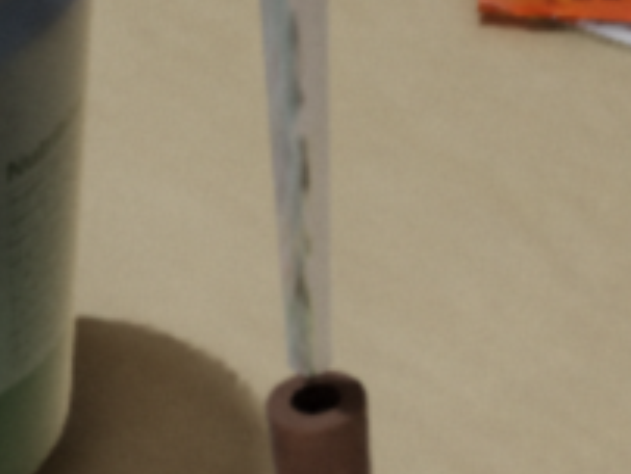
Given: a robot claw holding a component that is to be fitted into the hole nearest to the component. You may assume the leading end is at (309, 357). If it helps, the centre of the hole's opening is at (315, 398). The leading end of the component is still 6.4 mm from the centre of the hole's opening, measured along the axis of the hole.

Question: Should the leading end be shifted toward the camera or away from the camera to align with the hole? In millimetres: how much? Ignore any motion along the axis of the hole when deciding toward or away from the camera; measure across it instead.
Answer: 0 mm
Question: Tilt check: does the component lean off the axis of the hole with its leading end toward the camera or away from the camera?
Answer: away
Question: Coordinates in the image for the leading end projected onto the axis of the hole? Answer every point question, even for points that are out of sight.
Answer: (311, 357)
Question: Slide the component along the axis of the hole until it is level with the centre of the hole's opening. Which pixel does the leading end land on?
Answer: (313, 398)
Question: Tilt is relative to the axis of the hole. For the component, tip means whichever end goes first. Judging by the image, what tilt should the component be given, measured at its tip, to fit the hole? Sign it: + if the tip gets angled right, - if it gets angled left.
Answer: 2°
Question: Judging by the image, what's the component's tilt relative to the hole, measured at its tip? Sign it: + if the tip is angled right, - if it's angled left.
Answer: -2°
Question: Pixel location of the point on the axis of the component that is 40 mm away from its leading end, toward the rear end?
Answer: (299, 98)
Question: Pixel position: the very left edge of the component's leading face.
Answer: (286, 359)
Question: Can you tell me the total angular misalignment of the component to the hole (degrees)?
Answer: 20°
